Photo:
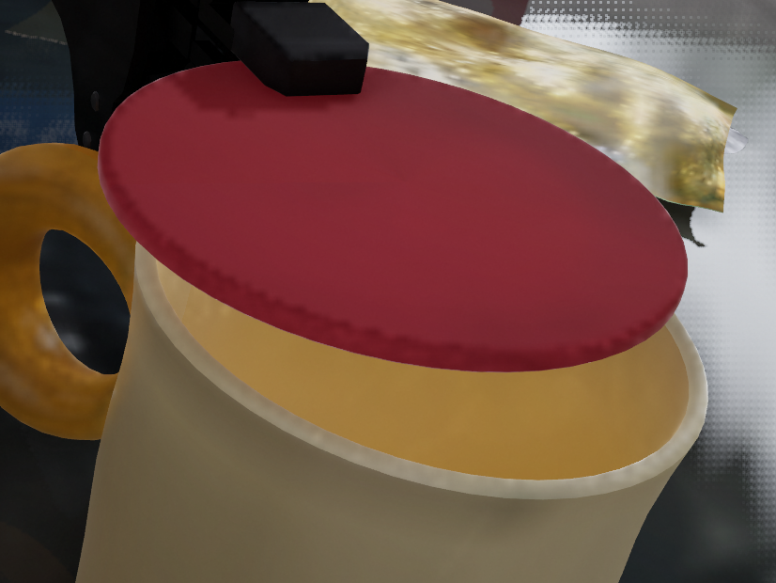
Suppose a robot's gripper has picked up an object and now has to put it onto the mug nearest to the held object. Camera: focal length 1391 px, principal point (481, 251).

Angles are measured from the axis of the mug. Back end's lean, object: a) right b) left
b
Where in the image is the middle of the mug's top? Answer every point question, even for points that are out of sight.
(434, 293)
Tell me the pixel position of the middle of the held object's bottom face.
(400, 201)
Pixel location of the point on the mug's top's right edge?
(712, 385)
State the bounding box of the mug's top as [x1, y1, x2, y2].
[137, 148, 710, 488]
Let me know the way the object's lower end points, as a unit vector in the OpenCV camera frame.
[-0.24, 0.85, 0.46]
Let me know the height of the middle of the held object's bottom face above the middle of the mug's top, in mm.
14 mm
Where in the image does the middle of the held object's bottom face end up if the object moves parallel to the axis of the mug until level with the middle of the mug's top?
(375, 277)
